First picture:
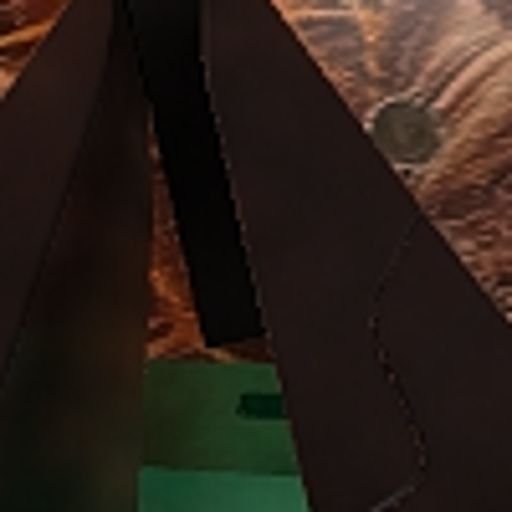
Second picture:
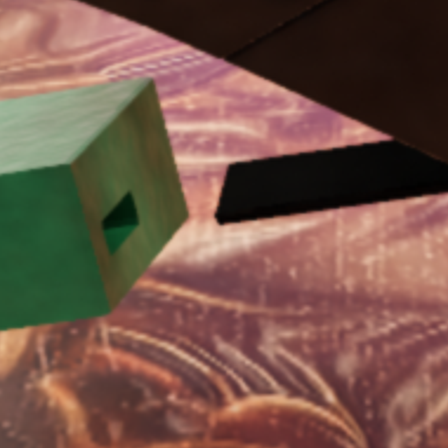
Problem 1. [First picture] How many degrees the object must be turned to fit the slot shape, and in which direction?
21.0° clockwise

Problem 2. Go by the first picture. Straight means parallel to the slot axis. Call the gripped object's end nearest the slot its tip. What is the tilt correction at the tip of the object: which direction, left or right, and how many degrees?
Right, 1.7°

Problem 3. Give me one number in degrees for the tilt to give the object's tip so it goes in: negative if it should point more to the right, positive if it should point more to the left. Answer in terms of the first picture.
-1.7°

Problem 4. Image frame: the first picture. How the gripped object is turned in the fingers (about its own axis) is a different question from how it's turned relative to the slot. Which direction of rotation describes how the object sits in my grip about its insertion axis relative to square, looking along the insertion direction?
Counterclockwise

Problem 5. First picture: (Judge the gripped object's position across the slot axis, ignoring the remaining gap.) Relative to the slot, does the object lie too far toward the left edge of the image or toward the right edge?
It lies too far toward the left edge.

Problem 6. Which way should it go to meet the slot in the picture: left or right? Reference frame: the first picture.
Right

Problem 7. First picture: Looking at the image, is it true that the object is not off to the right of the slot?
Yes
